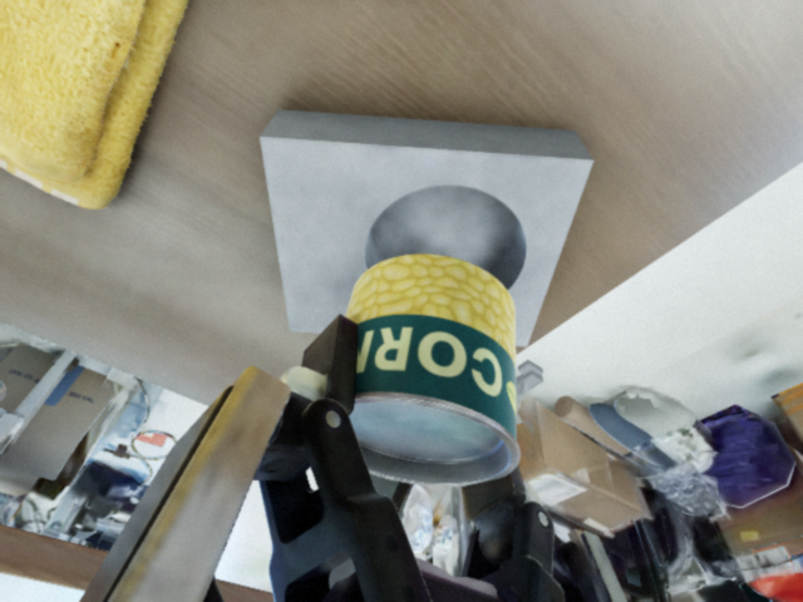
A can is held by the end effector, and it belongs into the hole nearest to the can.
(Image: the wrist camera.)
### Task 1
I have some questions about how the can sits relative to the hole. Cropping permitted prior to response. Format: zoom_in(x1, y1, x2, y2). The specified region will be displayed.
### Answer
zoom_in(210, 130, 600, 520)
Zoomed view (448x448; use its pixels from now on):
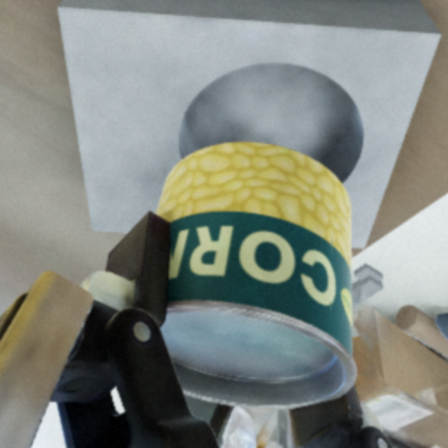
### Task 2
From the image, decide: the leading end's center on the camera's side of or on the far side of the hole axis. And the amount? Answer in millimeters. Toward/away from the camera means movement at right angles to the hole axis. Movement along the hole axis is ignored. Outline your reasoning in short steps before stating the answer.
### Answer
Leading end at (255, 208), hole at (269, 146)
Gap along the axis ≈ 25.3 mm
Pushed straight in, it lands at (254, 163)
Its miss has a component of 15.4 px away from the camera
Scale that way ≈ 2.14 px/mm
Offset = 15.4 / 2.14 = 7.2 mm
=> 7.2 mm to the far side
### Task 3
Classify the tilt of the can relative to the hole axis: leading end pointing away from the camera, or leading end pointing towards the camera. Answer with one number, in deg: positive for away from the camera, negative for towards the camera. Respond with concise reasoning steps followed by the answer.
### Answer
Leading end at (255, 208)
50 mm back along its center line: (234, 346)
If it were straight, that would be at (257, 334)
The difference has a component of 13.6 px away from the camera
At about 2.04 px/mm, that's 13.6 / 2.04 = 6.7 mm
Its tail end leans asin(6.7 / 50) = 8° that way, so its leading end points towards the camera
=> -8
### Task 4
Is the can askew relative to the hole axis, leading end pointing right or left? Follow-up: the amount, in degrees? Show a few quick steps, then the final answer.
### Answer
Leading end at (255, 208)
50 mm back along its center line: (234, 346)
If it were straight, that would be at (257, 334)
The difference has a component of 23.8 px left
At about 3.63 px/mm, that's 23.8 / 3.63 = 6.6 mm
Its tail end leans asin(6.6 / 50) = 8° that way, so its leading end points right
=> 8 degrees right
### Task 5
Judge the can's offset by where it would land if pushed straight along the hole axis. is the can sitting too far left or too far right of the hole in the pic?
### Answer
too far left
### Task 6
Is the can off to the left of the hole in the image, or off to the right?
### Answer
It's off to the left.
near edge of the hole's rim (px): (267, 62)
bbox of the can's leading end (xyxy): [164, 140, 350, 260]
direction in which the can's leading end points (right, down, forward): [0.16, -0.76, 0.63]
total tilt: 11 degrees
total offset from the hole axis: 9.4 mm
